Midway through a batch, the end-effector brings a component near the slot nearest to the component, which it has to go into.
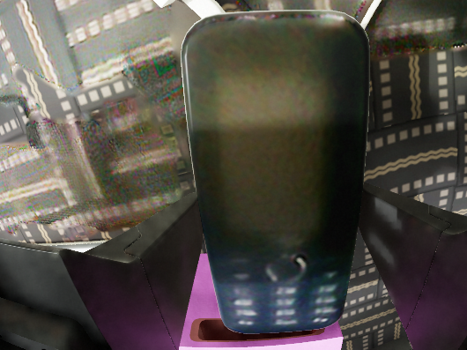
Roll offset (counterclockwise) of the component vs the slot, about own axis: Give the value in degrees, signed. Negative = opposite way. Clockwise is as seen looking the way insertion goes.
-1
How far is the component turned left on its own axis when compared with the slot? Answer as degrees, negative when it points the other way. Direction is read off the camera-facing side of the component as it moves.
1
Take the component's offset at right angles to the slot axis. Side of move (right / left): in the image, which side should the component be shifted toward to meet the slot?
Left
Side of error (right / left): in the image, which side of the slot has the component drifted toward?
Right
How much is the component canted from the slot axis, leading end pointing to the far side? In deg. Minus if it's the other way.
2
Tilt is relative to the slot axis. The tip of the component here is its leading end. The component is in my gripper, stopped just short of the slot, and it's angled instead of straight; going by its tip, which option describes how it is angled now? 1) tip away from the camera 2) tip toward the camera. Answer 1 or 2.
1
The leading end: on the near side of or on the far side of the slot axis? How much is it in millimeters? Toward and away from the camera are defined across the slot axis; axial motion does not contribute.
Far side, 0.7 mm
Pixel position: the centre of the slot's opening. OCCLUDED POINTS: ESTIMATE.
(256, 328)
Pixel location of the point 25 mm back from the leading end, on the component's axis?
(282, 292)
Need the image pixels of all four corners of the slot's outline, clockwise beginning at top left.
(200, 319), (313, 312), (317, 333), (197, 340)
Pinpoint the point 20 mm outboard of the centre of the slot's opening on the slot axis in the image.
(253, 303)
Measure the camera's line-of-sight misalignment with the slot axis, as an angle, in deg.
37°
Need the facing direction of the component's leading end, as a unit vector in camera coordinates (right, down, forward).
[0.04, 0.95, 0.31]
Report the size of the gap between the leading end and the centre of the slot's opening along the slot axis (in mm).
0.6 mm
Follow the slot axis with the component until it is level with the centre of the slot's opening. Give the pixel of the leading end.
(282, 325)
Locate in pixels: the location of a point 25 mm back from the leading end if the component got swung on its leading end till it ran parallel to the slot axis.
(281, 291)
